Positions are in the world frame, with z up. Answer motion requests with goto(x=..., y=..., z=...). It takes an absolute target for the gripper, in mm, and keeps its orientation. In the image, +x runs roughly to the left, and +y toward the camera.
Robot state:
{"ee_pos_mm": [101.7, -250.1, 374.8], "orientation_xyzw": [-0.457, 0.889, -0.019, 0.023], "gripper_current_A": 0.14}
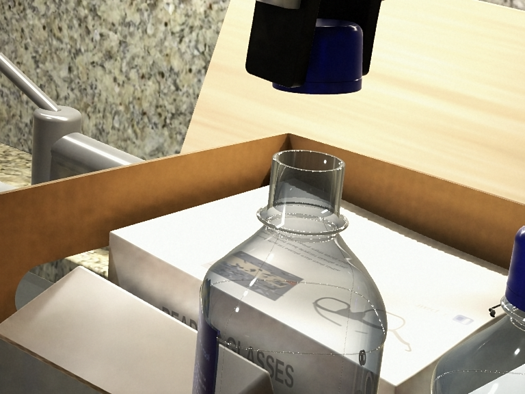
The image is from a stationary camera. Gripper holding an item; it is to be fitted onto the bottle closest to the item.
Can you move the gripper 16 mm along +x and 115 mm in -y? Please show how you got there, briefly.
Now at [101.7, -250.1, 374.8]
Move by [16.0, -115.0, 0.0]
x: 101.7 + 16.0 = 117.7
y: -250.1 - 115.0 = -365.1
z: 374.8 + 0.0 = 374.8
So: goto(x=117.7, y=-365.1, z=374.8)
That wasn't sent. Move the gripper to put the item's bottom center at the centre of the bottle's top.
goto(x=101.6, y=-246.1, z=349.9)
